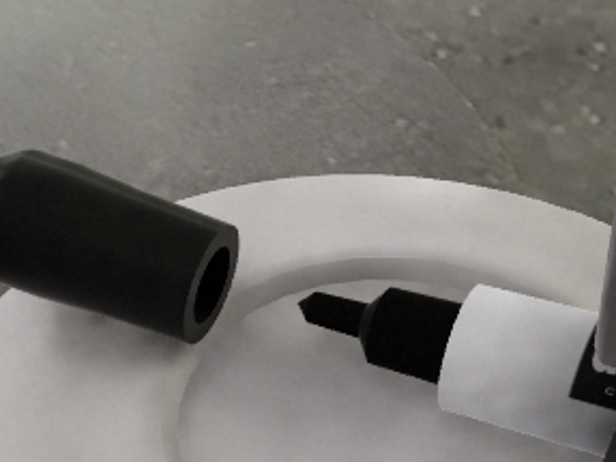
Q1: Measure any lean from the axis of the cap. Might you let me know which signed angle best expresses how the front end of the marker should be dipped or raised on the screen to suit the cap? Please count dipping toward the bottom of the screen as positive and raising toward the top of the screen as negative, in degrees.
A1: -4°
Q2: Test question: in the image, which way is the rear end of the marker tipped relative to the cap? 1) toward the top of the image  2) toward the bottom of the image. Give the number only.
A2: 1
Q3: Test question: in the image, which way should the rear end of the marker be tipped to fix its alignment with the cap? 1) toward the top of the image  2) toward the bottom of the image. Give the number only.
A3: 2
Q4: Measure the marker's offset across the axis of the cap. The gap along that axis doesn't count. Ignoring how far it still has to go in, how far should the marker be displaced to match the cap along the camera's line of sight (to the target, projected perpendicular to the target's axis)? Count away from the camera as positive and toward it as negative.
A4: +4.1 mm
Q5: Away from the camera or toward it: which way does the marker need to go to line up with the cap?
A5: away
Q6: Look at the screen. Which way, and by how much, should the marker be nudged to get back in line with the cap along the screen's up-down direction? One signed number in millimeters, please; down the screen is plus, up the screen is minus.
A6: +1.5 mm
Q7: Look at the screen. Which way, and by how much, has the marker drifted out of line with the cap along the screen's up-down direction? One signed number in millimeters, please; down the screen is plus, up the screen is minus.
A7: -1.5 mm
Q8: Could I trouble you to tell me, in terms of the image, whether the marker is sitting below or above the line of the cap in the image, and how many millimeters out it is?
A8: Above, 1.5 mm
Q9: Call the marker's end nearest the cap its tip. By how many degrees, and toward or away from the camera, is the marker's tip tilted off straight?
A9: 5 degrees, away from the camera.
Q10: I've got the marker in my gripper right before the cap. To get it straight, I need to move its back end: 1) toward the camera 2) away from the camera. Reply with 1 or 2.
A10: 2
